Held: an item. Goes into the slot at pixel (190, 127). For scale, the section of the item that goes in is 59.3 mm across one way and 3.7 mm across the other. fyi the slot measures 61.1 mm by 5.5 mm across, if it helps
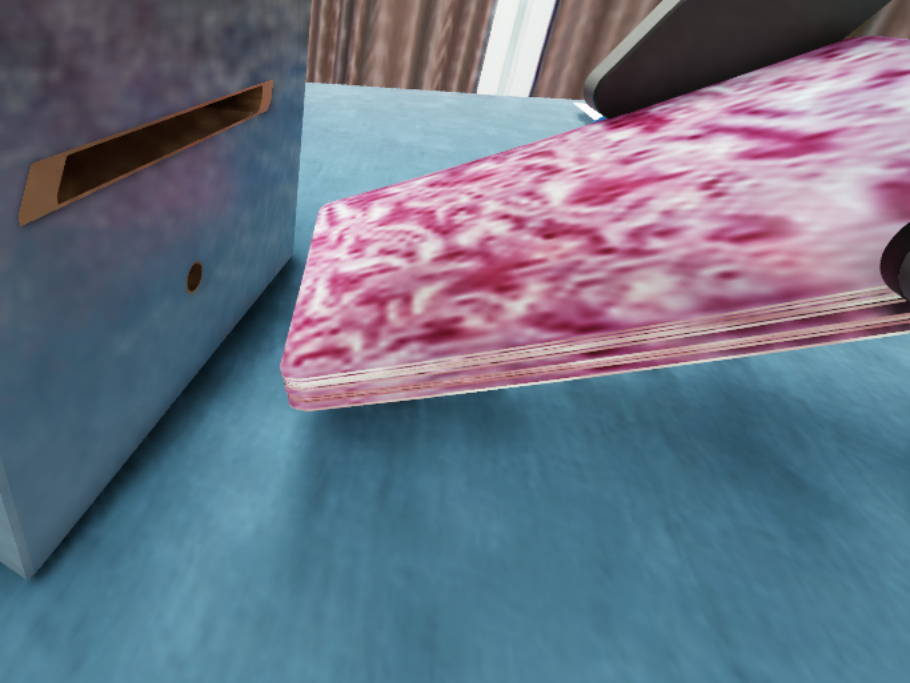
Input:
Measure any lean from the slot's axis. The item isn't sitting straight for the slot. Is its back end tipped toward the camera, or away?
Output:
Toward

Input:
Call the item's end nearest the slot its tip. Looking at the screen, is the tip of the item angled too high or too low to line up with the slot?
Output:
Too low

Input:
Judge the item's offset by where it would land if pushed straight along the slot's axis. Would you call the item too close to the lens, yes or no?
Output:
No

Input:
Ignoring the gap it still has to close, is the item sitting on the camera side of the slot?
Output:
No

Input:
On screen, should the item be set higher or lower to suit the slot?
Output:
higher

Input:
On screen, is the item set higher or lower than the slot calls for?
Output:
lower
